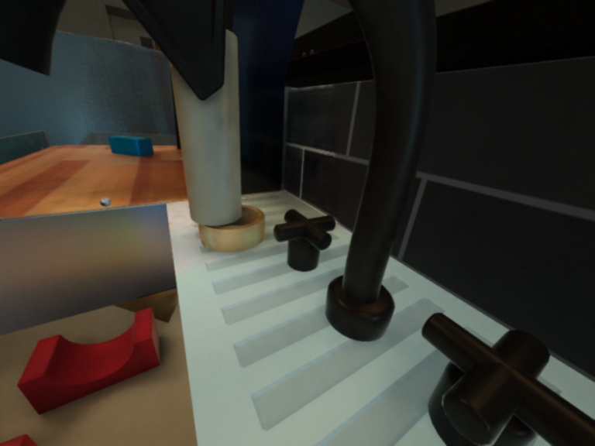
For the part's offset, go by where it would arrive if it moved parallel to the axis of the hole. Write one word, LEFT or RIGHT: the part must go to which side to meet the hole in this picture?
RIGHT
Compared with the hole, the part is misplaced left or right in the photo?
Left
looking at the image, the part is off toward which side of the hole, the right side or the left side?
the left side
